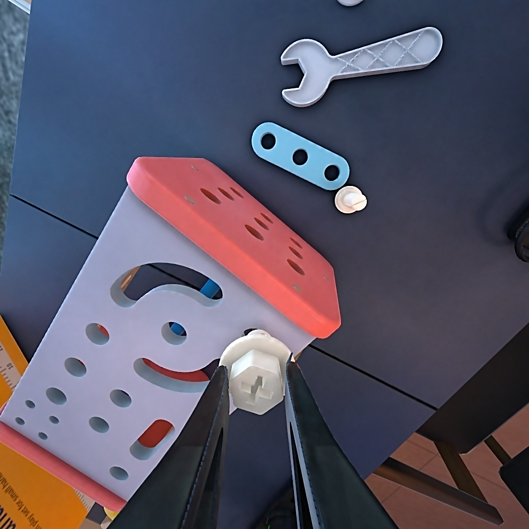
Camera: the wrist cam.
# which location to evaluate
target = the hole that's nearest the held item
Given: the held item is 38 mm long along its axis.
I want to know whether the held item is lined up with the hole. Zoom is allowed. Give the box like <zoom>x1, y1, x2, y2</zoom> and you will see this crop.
<zoom>180, 290, 310, 420</zoom>
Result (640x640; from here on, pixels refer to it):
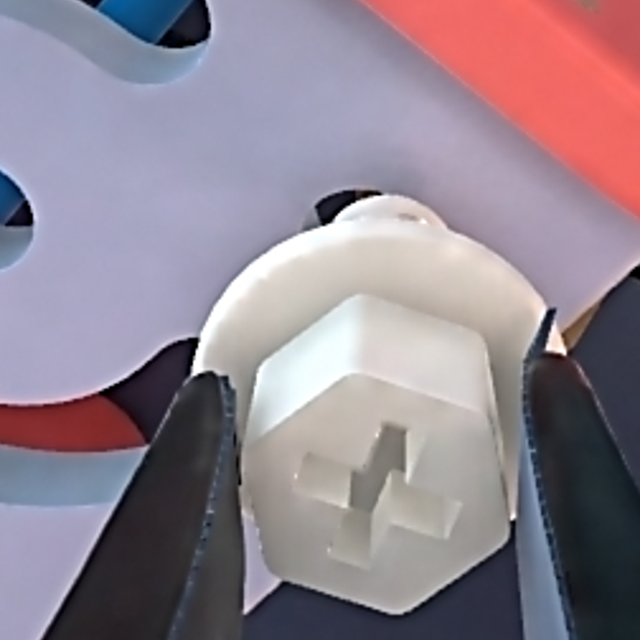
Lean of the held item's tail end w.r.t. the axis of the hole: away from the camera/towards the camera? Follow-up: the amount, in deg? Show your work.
Leading end at (385, 244)
30 mm back along its center line: (375, 429)
If it were straight, that would be at (329, 454)
The difference has a component of 34.3 px towards the camera
At about 9.42 px/mm, that's 34.3 / 9.42 = 3.6 mm
Its tail end leans asin(3.6 / 30) = 7° that way, so its leading end points away from the camera
So: 7 degrees towards
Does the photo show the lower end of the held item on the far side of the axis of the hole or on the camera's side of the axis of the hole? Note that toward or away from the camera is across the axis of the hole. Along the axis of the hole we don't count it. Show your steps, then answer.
Leading end at (385, 244), hole at (364, 249)
Gap along the axis ≈ 4.4 mm
Pushed straight in, it lands at (391, 221)
Its miss has a component of 34.9 px towards the camera
Scale that way ≈ 7.56 px/mm
Offset = 34.9 / 7.56 = 4.6 mm
So: camera's side
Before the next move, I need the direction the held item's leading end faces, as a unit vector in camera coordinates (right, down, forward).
[0.00, -0.21, 0.98]
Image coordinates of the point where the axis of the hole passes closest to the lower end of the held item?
(358, 273)
